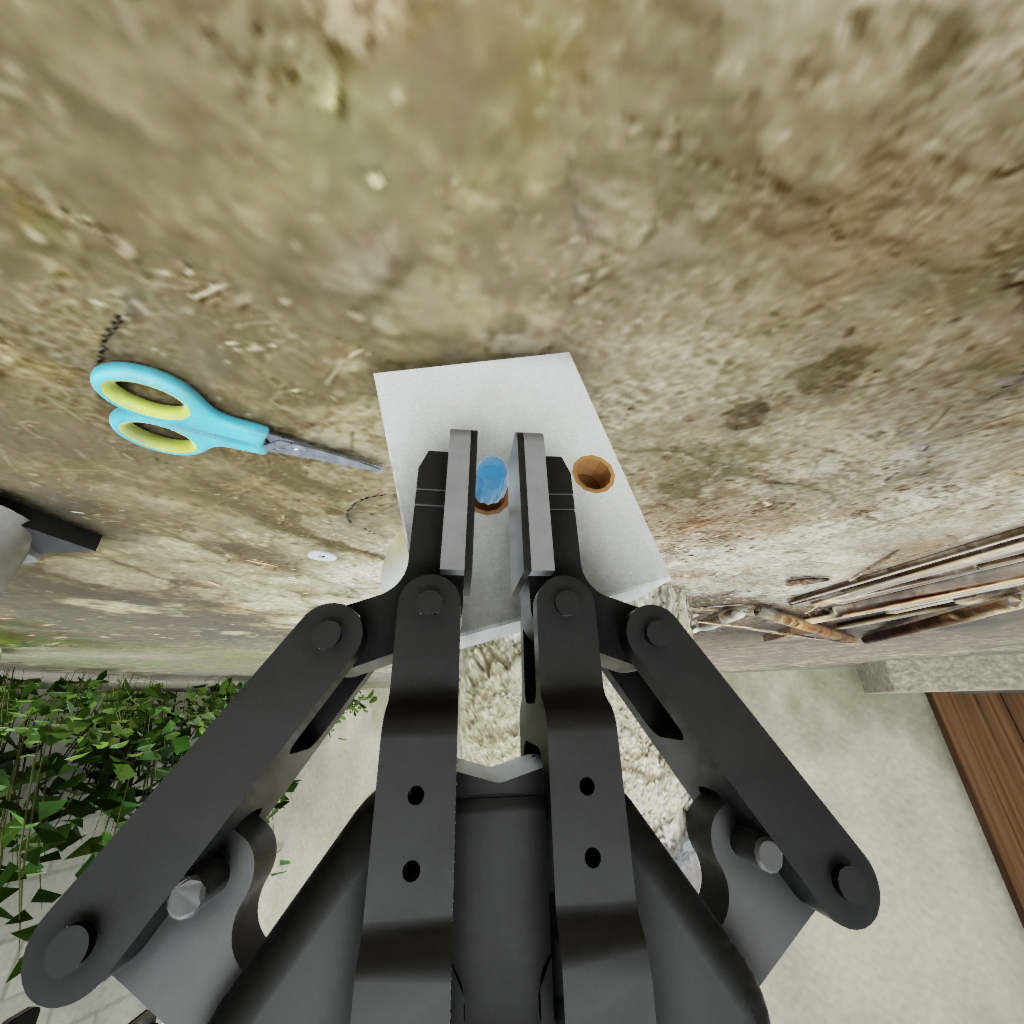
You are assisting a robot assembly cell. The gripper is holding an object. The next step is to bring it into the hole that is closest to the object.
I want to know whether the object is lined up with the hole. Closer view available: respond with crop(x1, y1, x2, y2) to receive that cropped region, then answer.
crop(450, 440, 550, 540)
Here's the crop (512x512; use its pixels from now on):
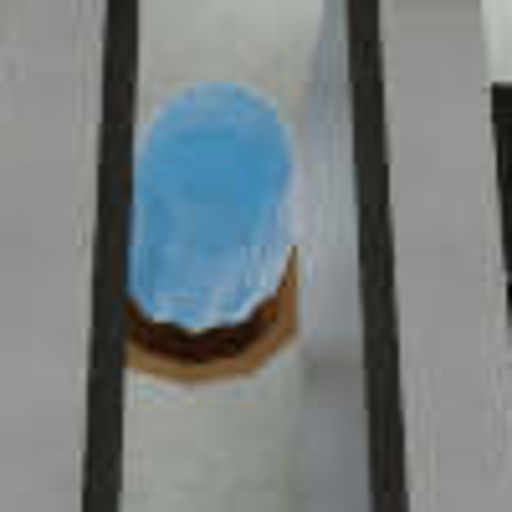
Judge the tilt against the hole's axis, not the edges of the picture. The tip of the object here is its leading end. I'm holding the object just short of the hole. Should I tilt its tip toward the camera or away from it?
Toward the camera.
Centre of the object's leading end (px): [196, 245]
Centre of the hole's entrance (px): [191, 276]
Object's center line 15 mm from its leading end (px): [216, 158]
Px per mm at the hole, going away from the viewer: 14.0
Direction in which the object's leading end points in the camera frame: [-0.13, 0.26, 0.96]
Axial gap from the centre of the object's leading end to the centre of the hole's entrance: 2.9 mm
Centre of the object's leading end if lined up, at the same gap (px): [195, 254]
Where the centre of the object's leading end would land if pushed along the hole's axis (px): [192, 267]
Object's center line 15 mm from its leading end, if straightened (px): [219, 114]
